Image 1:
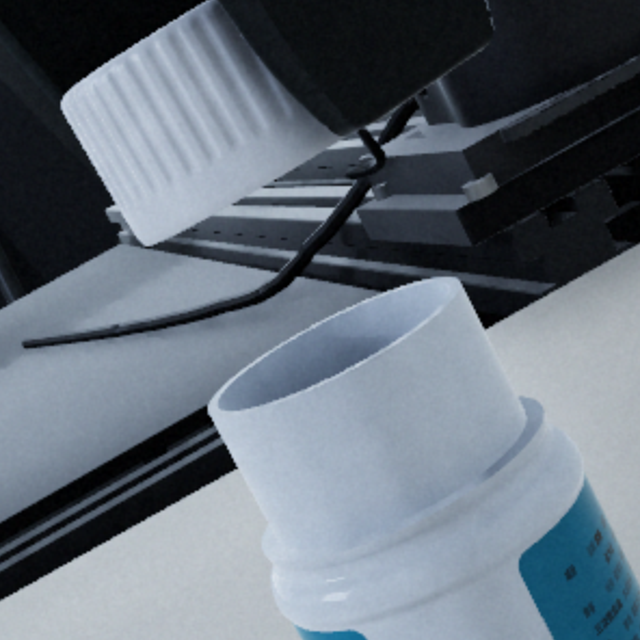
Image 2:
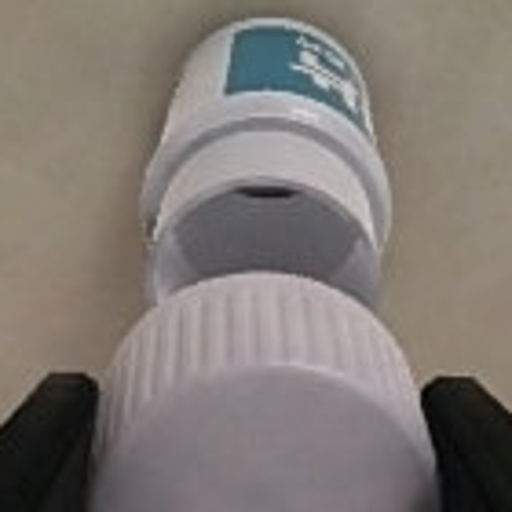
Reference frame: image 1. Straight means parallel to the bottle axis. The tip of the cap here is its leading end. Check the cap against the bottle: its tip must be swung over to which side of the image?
Left
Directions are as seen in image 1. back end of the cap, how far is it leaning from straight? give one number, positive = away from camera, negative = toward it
+2°
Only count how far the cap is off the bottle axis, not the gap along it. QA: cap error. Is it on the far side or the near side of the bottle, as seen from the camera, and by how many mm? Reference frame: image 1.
Far side, 3 mm
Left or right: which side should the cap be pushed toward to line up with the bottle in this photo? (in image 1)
left
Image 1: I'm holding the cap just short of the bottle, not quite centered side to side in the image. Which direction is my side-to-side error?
Rightward.
